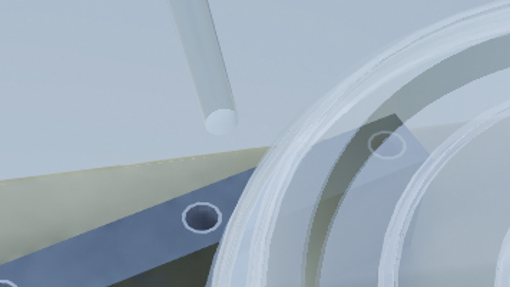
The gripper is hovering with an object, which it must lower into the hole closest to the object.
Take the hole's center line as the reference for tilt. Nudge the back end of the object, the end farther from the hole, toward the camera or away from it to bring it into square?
Away from it
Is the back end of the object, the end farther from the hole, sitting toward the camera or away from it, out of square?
Toward the camera
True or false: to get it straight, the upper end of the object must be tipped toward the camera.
False
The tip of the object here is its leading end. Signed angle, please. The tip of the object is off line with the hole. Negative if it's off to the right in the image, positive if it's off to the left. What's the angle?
-11°
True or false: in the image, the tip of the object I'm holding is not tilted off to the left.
True
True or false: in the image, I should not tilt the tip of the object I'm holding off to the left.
False
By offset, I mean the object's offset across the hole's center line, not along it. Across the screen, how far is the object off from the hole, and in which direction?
4 mm to the right
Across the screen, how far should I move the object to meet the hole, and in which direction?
4 mm to the left
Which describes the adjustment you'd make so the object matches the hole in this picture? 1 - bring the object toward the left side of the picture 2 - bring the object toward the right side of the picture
1
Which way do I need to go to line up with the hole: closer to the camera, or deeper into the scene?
Deeper into the scene.
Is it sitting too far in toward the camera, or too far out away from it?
Too far in toward the camera
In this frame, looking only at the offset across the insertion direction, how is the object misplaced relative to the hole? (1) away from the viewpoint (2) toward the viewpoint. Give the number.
2
